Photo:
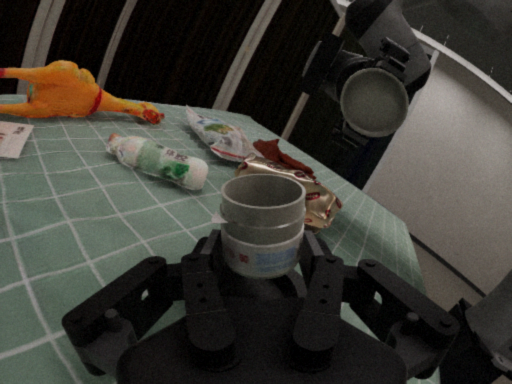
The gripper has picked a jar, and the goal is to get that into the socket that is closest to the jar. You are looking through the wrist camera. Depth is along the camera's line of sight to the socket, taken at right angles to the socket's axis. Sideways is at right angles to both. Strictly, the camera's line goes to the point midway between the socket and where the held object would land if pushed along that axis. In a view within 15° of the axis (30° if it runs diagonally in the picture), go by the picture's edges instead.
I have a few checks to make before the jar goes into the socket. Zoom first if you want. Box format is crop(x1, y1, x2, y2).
crop(160, 140, 390, 370)
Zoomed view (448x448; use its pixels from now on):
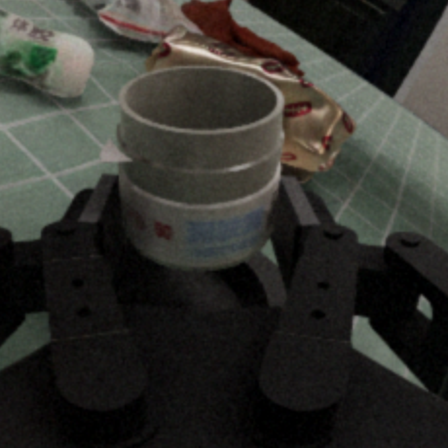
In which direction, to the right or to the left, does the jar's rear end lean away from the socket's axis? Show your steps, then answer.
Lower end at (197, 224)
30 mm back along its center line: (200, 144)
If it were straight, that would be at (243, 153)
The difference has a component of 40.3 px to the left
At about 3.39 px/mm, that's 40.3 / 3.39 = 11.9 mm
Its rear end leans asin(11.9 / 30) = 23° that way, so its lower end points to the right
=> Left
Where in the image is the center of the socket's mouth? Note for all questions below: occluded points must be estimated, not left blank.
(207, 282)
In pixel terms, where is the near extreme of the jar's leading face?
(168, 270)
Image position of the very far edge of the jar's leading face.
(220, 187)
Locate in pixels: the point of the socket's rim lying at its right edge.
(266, 321)
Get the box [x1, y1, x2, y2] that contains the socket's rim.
[141, 231, 268, 341]
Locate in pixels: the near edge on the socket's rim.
(180, 325)
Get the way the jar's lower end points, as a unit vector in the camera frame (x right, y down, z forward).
[-0.01, 0.91, 0.41]
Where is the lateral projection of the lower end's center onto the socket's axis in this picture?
(238, 242)
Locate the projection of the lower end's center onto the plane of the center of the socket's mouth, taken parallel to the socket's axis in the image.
(169, 267)
